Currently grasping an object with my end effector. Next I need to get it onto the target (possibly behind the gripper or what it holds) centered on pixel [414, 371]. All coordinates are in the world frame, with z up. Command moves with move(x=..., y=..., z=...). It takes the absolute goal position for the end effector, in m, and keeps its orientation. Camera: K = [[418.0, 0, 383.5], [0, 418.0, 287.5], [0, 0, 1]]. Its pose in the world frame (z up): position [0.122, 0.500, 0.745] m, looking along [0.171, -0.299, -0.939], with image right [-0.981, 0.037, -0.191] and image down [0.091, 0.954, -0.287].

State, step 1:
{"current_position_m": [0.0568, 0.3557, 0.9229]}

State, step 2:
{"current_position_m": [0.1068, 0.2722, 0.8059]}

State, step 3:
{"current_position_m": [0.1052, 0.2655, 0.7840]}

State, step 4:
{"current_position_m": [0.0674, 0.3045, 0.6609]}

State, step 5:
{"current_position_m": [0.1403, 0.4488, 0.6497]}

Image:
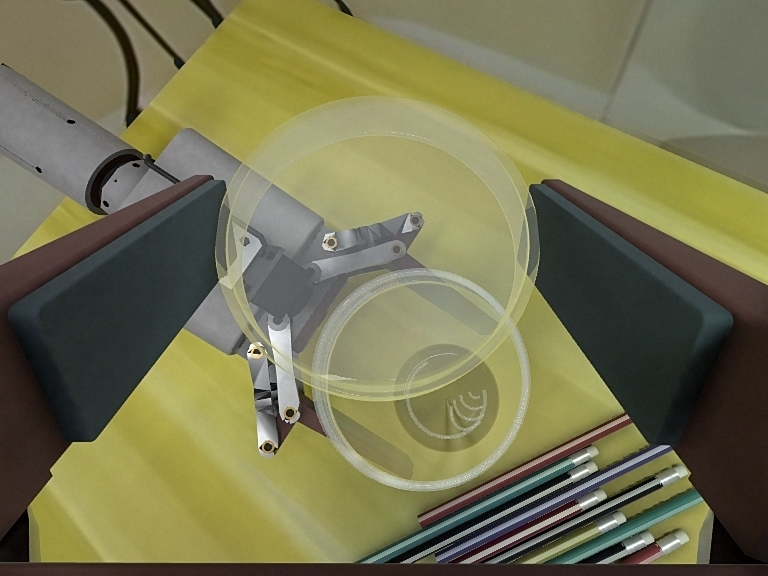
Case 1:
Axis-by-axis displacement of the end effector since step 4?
[0.0729, 0.1443, -0.0112]

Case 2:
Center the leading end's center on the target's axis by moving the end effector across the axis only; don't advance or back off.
move(x=0.1366, y=0.4750, z=0.6497)

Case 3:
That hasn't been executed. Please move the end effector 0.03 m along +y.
move(x=0.1403, y=0.4788, z=0.6497)
